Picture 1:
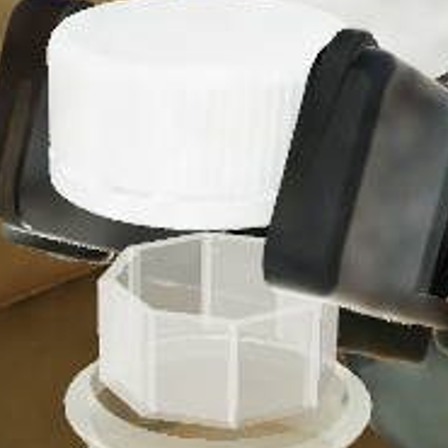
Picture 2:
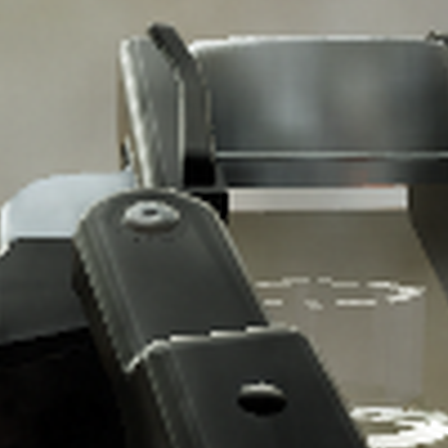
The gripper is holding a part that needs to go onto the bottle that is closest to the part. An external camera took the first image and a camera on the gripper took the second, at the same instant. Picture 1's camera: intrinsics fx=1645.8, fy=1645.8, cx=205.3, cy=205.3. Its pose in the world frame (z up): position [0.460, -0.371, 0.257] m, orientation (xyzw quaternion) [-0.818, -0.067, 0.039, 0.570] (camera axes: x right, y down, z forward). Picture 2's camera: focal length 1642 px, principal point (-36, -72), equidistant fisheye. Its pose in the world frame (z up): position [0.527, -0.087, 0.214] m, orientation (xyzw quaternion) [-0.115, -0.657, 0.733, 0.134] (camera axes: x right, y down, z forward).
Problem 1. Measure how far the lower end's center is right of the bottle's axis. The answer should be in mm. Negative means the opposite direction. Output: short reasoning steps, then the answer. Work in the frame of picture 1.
Lower end at (204, 174), bottle at (220, 275)
Gap along the axis ≈ 10.8 mm
Pushed straight on, it lands at (203, 280)
Its miss has a component of 16.6 px left
Scale that way ≈ 10.41 px/mm
Offset = 16.6 / 10.41 = 1.6 mm
So: -1.6
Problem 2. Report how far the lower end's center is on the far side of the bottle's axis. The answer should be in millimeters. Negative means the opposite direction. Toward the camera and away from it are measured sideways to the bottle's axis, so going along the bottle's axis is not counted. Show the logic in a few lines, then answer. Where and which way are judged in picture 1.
Picture 1: lower end at (204, 174), bottle at (220, 275)
Picture 2: lower end at (313, 183), bottle at (308, 292)
Let g be the gap along the axis, d the offset away from picture 1's camera, and s the offset to the right in picture 1
s ≈ -1.6 mm
In picture 1 it looks 9.4 mm out along the axis: 0.92 g + 0.39 d = 9.4
In picture 2 it looks 0.4 mm across the axis (right is positive): 0.65 d - 0.76 s = 0.4
Solving: g = 10.7 mm, d = -1.3 mm
So: -1.3
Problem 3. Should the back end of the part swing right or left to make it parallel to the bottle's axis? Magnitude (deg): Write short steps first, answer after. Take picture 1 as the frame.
Lower end at (204, 174)
10 mm back along its center line: (205, 70)
If it were straight, that would be at (206, 70)
The difference has a component of 0.5 px left
At about 10.96 px/mm, that's 0.5 / 10.96 = 0.0 mm
Its back end leans asin(0.0 / 10) = 0° that way
So: 0°
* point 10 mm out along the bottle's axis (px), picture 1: (221, 177)
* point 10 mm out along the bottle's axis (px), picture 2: (309, 192)
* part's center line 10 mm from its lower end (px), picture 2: (313, 84)
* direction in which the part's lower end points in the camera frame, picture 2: [0.00, 0.99, -0.13]
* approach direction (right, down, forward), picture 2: [-0.01, 0.99, -0.11]
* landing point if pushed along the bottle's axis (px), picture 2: (312, 289)
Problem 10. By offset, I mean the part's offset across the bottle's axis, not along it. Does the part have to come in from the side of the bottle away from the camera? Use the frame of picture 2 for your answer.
Yes
